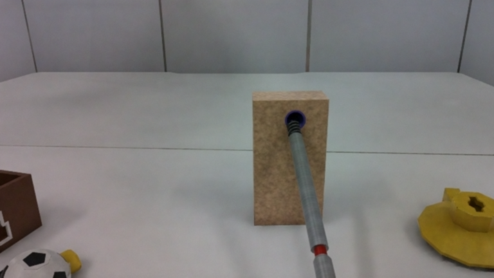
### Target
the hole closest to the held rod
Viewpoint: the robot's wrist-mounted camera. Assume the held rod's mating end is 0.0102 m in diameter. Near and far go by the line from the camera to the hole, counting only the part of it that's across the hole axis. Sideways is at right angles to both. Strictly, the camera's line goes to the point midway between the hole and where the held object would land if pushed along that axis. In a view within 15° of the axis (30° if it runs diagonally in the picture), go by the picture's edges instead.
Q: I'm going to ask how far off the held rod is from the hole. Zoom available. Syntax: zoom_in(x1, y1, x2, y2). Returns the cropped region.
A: zoom_in(230, 80, 330, 180)
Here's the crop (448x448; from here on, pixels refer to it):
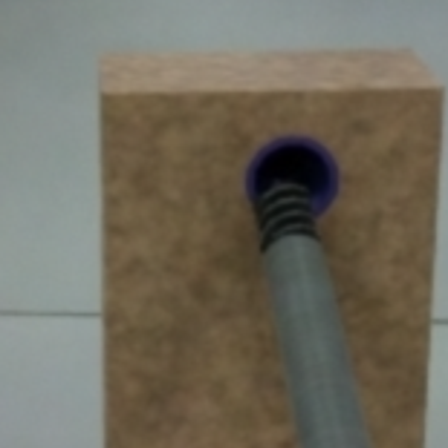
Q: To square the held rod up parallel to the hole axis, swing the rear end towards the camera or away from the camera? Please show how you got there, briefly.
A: If it were straight, the held rod would be seen about 18° from end-on
It's seen about 40° from end-on
Its rear end leans 40 - 18 = 22° away from the camera, so its leading end points towards the camera
Answer: Towards
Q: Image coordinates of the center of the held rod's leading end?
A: (279, 193)
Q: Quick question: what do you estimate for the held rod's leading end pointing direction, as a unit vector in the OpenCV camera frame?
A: [-0.05, -0.66, 0.75]
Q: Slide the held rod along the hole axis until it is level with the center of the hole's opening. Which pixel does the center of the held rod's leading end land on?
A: (276, 186)
